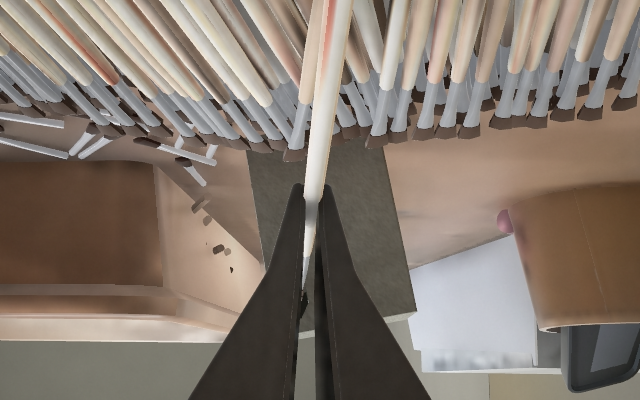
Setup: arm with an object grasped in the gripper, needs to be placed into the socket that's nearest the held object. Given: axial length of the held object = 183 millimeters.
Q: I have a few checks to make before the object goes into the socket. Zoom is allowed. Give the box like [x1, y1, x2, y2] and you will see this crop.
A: [240, 250, 340, 350]
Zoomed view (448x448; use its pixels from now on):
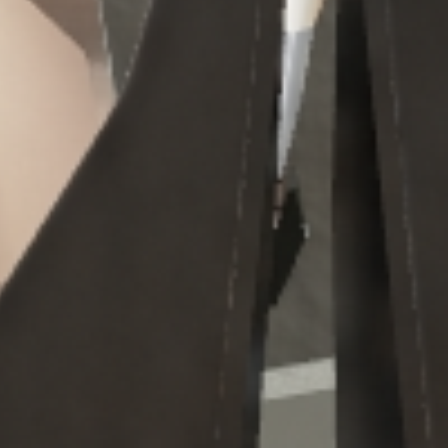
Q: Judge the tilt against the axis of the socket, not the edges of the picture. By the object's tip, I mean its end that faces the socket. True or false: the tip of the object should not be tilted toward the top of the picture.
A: False
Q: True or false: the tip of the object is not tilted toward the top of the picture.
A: True
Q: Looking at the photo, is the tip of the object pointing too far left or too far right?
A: It's pointing too far left.
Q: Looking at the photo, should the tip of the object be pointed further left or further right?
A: It should be pointed further right.
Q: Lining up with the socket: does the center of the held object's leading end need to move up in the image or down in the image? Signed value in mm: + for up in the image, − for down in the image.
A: -2
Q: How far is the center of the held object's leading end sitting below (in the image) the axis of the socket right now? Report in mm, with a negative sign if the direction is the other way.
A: -2
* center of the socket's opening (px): (263, 236)
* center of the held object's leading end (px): (269, 190)
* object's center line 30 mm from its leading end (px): (286, 62)
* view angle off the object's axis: 16°
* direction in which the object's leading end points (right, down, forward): [-0.06, 0.39, 0.92]
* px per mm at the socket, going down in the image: 13.4
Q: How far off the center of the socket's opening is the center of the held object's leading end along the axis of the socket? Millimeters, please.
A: Hard to tell from nearly end-on: roughly 3 to 30 mm. A look from the side would help.
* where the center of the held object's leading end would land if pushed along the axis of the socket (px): (270, 203)
